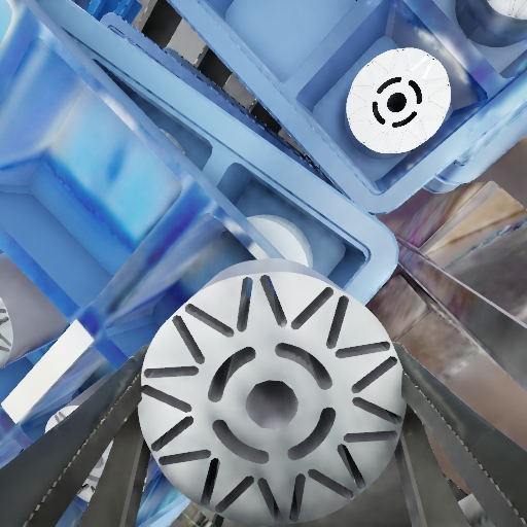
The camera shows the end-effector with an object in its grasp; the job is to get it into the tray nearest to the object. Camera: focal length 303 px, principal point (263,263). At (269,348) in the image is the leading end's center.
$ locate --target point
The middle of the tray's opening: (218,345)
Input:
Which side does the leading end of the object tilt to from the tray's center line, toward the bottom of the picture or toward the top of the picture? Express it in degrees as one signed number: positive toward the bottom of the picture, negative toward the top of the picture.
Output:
6.0
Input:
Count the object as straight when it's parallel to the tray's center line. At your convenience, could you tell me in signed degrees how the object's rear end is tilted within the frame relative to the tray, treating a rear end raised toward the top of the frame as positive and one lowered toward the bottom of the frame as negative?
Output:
+6.0°
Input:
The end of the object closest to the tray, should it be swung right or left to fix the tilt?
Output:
It should be swung right.
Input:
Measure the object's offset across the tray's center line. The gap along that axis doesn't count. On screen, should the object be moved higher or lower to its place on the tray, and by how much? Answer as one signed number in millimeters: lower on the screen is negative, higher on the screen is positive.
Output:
-17.4 mm
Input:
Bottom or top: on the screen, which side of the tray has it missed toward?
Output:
top
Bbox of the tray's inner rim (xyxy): [100, 206, 361, 462]
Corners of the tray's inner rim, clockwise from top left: (207,206), (361,365), (227,462), (100,329)
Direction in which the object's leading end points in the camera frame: [0.00, -0.11, 0.99]
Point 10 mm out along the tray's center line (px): (211,354)
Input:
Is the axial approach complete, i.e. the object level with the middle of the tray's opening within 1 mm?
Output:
No
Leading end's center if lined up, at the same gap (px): (194,376)
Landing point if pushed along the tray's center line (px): (281,321)
